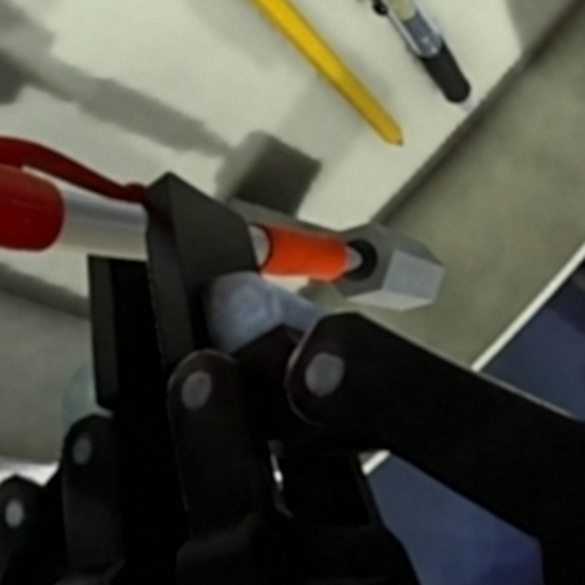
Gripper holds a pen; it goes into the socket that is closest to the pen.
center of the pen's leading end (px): (354, 259)
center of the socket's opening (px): (357, 260)
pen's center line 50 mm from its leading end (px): (263, 249)
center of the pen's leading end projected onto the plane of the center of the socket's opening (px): (356, 260)
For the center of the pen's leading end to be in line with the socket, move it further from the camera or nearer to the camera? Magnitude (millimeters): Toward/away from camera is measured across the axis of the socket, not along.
nearer, 0.2 mm
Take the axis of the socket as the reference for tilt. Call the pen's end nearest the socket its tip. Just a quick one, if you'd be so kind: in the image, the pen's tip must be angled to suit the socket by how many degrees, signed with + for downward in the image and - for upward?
+5°
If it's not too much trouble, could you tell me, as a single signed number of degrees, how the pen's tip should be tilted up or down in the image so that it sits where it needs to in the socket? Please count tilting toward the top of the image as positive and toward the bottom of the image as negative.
-5°
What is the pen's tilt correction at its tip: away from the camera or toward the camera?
The tip needs 5° toward the camera.
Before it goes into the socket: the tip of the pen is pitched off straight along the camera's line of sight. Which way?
Away from the lens
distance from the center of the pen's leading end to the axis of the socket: 0.3 mm
